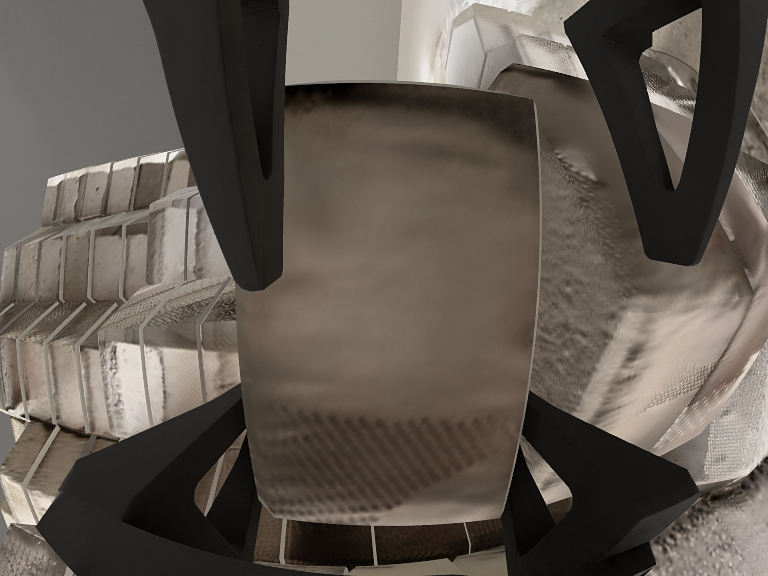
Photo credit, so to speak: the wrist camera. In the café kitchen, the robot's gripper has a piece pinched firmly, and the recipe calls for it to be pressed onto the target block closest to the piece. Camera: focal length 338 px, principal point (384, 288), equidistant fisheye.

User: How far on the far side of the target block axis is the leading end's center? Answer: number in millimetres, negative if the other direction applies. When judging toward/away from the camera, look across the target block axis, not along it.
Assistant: -0.8

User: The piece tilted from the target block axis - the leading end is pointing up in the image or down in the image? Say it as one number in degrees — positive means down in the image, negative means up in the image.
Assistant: 4.5

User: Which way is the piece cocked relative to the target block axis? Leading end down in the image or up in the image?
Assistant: Down

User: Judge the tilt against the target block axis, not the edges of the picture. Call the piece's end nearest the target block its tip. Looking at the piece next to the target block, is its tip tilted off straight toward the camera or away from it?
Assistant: Its tip is tilted off toward the camera.

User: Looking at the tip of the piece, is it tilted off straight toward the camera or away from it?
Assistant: Toward

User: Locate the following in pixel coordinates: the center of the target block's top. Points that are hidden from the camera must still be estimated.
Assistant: (476, 291)

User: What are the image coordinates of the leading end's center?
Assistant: (453, 290)

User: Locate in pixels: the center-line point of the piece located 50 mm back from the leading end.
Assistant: (355, 288)

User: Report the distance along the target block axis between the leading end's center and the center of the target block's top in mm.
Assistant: 13.0 mm

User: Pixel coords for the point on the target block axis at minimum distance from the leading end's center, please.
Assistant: (452, 292)

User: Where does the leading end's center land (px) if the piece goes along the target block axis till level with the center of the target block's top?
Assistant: (476, 288)

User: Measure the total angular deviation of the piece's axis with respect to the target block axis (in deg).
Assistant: 5.8°
